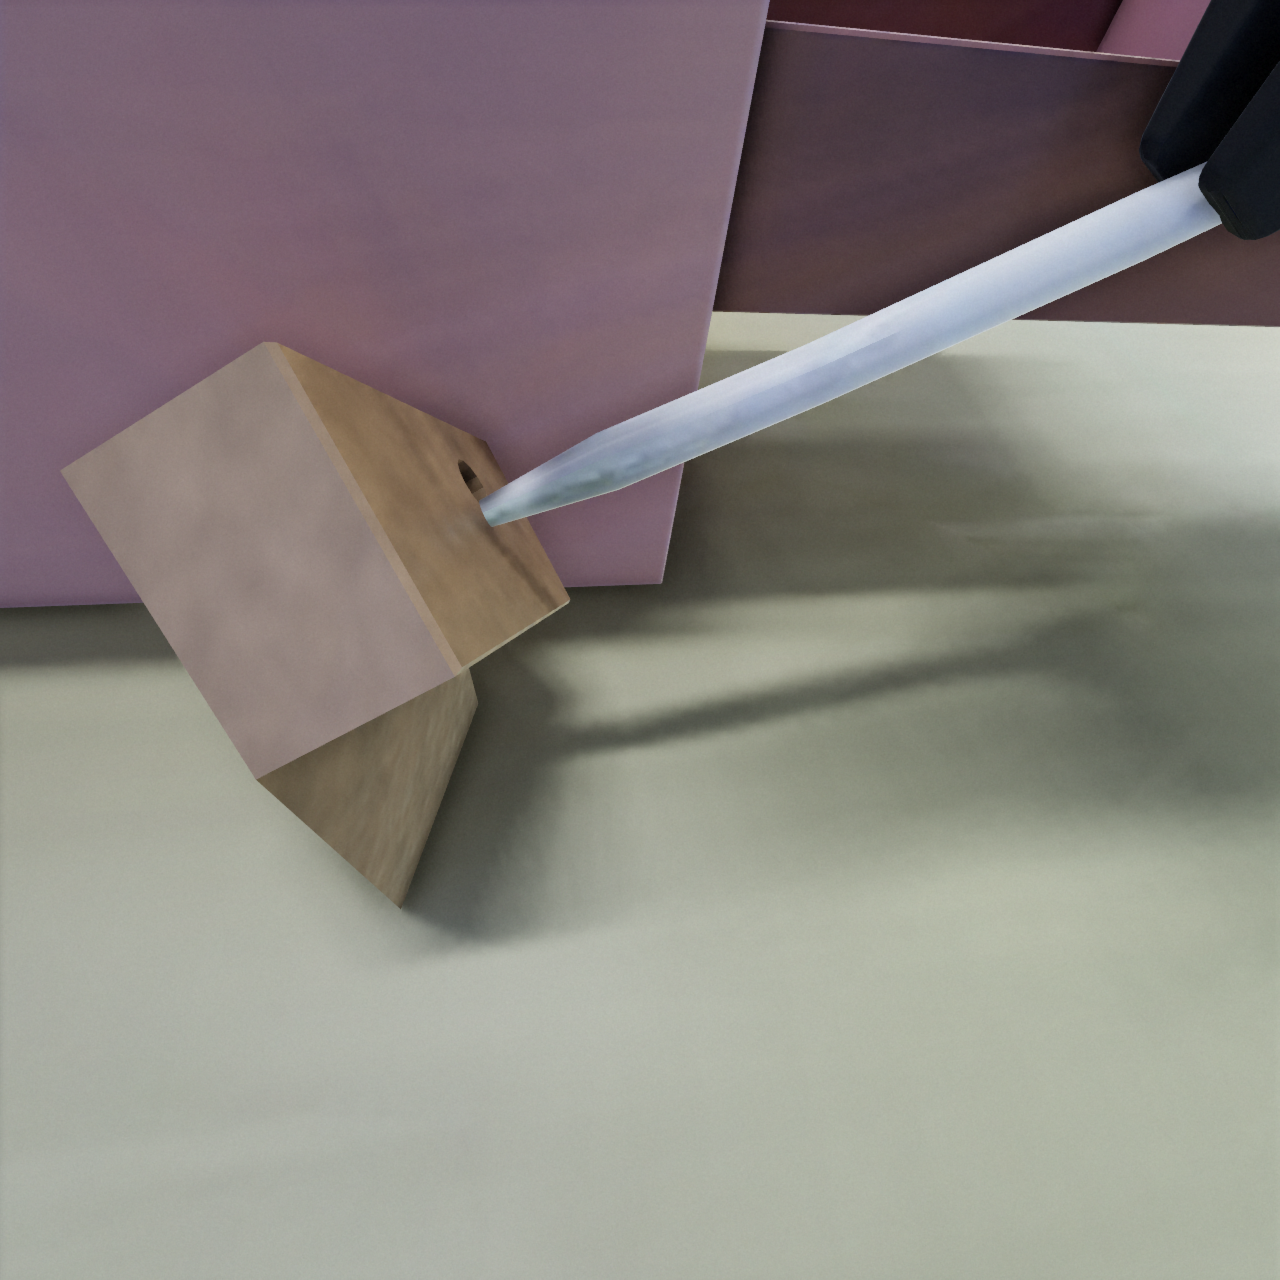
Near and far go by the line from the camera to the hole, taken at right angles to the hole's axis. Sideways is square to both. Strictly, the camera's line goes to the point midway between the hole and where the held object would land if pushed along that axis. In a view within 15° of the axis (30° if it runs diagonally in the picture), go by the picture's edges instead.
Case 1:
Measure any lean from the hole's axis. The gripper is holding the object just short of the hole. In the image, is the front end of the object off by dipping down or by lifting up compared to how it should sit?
up
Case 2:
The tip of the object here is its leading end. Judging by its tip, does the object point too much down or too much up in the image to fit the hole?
up
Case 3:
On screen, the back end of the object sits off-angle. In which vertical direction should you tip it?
Up
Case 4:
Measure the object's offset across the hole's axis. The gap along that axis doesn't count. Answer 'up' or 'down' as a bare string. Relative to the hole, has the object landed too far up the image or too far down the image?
down
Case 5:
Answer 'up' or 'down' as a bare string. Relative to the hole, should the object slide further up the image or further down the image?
up
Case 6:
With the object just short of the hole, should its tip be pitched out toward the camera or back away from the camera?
Back away from the camera
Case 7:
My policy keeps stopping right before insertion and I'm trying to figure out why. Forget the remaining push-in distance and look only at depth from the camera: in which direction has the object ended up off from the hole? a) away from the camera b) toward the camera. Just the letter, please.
b
